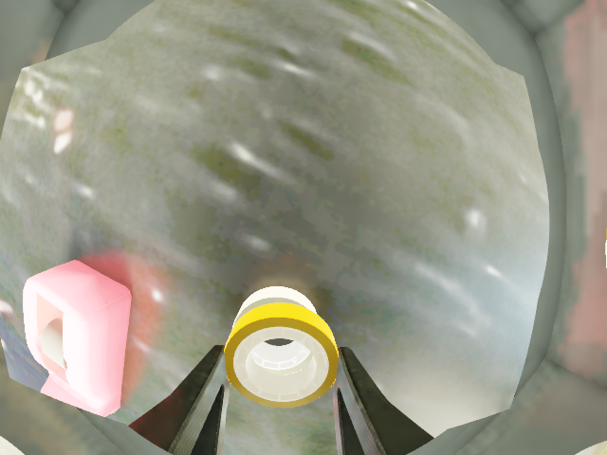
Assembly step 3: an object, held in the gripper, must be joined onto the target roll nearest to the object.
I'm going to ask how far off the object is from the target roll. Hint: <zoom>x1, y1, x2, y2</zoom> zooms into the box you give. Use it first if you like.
<zoom>240, 260, 420, 440</zoom>
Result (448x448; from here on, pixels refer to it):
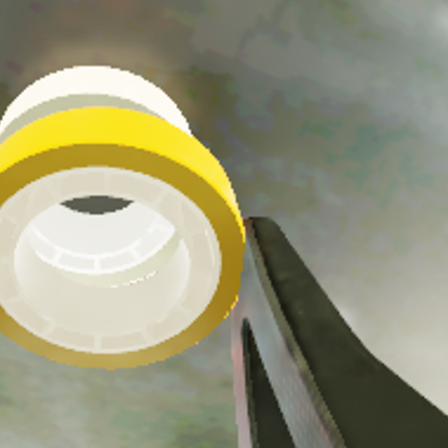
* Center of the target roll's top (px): (91,197)
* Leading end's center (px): (104,225)
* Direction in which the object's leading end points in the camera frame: [-0.04, -0.11, 0.99]
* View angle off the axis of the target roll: 26°
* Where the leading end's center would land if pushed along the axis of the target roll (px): (105,182)
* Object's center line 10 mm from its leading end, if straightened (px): (103,257)
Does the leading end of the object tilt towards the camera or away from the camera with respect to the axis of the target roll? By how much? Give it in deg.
Towards, 4°
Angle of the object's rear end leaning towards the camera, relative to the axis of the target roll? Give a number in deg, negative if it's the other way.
-4
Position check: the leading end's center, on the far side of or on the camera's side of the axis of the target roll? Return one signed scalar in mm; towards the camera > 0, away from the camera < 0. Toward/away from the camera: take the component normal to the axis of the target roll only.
3
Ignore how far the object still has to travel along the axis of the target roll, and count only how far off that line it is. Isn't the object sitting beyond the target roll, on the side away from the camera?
No
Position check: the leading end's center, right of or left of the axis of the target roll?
Right
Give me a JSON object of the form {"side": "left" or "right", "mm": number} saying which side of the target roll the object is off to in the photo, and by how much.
{"side": "right", "mm": 2}
